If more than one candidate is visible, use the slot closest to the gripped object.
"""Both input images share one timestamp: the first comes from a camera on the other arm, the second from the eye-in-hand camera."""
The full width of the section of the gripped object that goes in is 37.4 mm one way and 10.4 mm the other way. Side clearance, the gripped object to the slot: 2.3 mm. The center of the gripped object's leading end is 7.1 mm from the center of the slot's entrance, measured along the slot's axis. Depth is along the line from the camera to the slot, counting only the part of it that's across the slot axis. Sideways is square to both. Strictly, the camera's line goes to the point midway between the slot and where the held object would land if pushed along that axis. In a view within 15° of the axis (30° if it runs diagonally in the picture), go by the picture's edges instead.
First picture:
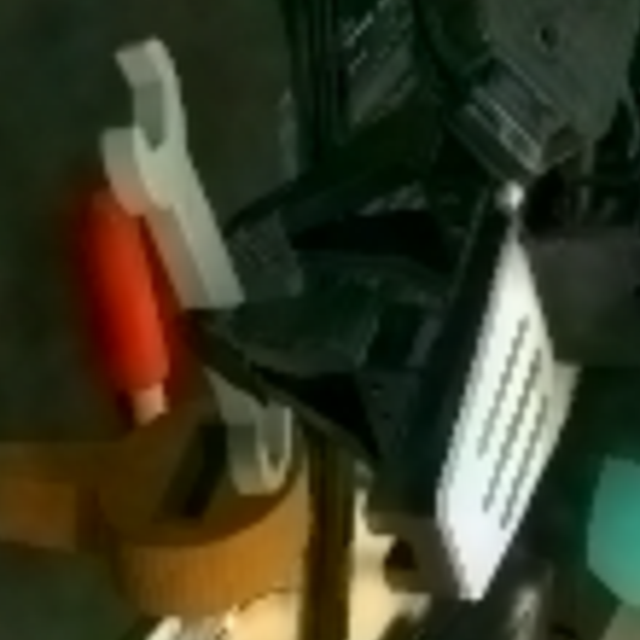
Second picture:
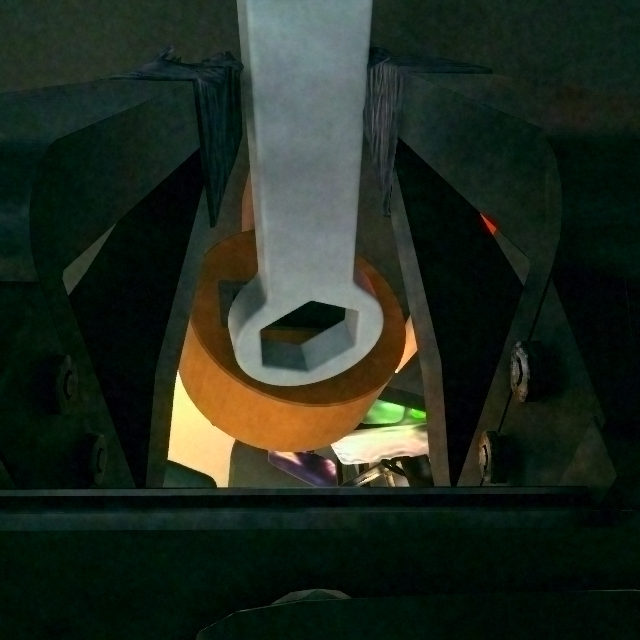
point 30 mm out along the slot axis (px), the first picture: [190, 391]
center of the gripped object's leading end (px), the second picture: [307, 369]
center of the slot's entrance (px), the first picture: [200, 469]
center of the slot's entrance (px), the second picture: [301, 307]
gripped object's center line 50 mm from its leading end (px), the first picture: [235, 361]
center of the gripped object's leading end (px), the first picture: [273, 463]
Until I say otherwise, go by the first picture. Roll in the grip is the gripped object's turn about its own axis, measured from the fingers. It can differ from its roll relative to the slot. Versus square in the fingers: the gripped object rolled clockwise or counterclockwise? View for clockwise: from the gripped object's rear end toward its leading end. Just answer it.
counterclockwise
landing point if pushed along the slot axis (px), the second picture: [300, 383]
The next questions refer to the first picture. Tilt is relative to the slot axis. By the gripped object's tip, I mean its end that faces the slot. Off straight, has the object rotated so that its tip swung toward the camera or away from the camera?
Away from the camera
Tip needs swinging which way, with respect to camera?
Toward the camera.
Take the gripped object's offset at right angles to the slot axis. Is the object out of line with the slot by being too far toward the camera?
Yes
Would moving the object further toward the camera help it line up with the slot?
No
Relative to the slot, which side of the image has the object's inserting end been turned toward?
Right
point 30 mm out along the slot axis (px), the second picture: [329, 239]
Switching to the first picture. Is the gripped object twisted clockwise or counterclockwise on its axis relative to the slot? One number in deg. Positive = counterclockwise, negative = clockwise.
6
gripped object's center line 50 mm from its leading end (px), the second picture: [304, 231]
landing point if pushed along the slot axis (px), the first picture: [275, 481]
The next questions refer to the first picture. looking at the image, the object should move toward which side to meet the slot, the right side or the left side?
the left side
